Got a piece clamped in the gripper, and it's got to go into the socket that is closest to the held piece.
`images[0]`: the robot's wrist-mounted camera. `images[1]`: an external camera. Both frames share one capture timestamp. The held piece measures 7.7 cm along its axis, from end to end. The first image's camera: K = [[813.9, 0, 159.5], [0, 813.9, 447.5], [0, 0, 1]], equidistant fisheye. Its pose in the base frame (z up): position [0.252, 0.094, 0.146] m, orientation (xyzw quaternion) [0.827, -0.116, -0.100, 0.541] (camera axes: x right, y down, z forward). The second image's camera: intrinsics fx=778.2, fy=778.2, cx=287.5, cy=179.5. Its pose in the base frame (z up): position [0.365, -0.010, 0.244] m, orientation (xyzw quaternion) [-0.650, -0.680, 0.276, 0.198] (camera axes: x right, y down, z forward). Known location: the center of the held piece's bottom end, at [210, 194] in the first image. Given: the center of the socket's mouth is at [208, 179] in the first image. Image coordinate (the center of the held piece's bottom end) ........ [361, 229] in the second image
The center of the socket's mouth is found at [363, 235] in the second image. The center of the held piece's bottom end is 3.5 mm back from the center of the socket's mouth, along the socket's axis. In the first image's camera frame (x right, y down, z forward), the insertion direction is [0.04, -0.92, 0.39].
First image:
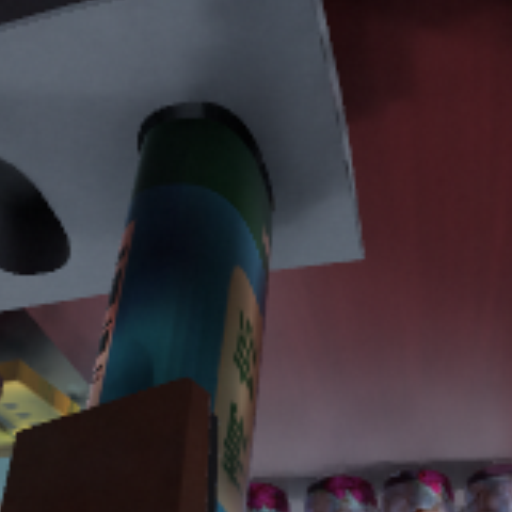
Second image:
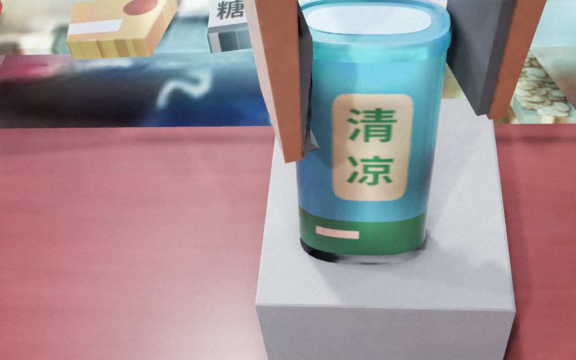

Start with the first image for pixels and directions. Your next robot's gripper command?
Swing the piece's tail end 6° right, pivoting on its leading end. Then slide it straight in.
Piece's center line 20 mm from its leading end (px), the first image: [197, 281]
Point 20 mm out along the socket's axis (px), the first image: [208, 265]
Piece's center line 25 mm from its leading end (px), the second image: [363, 172]
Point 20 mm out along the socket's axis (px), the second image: [362, 196]
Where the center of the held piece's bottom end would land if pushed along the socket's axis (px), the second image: [362, 235]
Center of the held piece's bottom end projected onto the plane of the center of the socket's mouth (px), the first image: [210, 180]

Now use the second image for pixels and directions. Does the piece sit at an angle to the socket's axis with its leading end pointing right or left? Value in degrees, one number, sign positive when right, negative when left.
-2
